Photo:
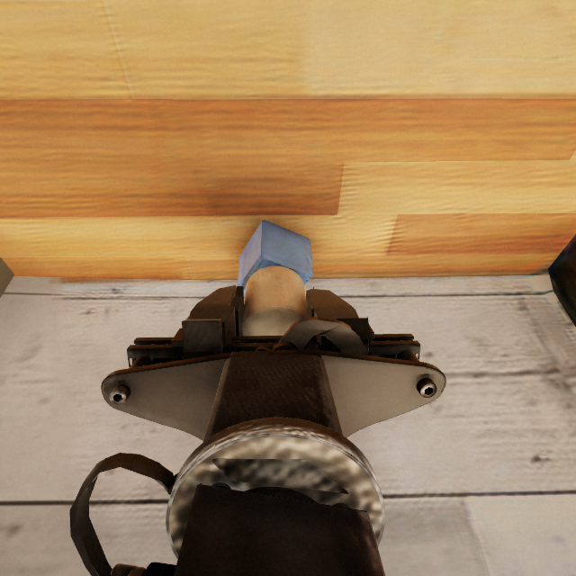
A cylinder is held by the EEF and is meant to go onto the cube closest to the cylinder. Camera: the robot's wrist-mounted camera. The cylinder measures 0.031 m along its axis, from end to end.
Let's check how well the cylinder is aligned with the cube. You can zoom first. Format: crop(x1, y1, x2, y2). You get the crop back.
crop(160, 220, 350, 410)
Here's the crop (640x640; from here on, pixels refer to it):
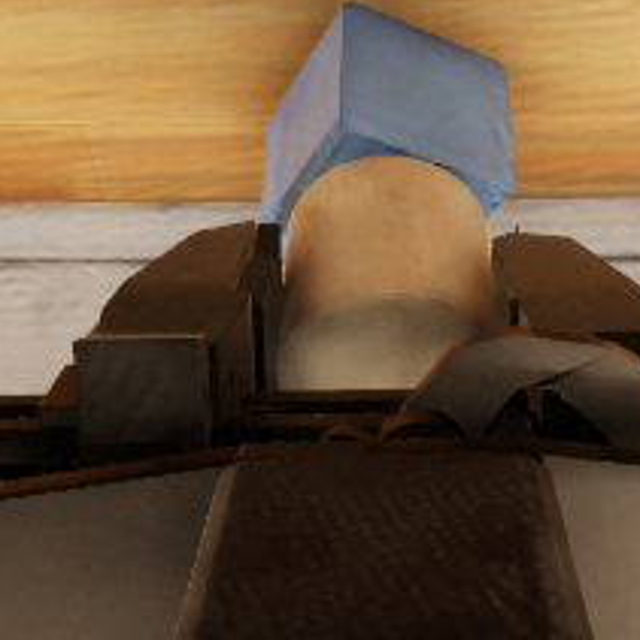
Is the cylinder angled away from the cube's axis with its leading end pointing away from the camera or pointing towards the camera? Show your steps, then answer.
If it were straight, the cylinder would be seen about 50° from end-on
It's seen about 38° from end-on
Its tail end leans 50 - 38 = 12° towards the camera, so its leading end points away from the camera
=> away
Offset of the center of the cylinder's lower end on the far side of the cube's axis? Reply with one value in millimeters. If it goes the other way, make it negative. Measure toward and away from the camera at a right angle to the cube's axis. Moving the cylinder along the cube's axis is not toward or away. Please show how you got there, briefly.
Leading end at (387, 232), cube at (386, 217)
Gap along the axis ≈ 7.1 mm
Pushed straight on, it lands at (387, 196)
Its miss has a component of 21.1 px towards the camera
Scale that way ≈ 4.37 px/mm
Offset = 21.1 / 4.37 = 4.8 mm
=> -4.8
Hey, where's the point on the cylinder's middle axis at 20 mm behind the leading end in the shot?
(388, 324)
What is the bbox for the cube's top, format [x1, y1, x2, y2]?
[259, 126, 518, 296]
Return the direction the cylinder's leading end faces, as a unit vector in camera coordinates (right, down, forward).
[-0.03, -0.61, 0.79]
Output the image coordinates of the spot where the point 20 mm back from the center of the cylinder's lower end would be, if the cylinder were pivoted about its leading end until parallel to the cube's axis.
(387, 344)
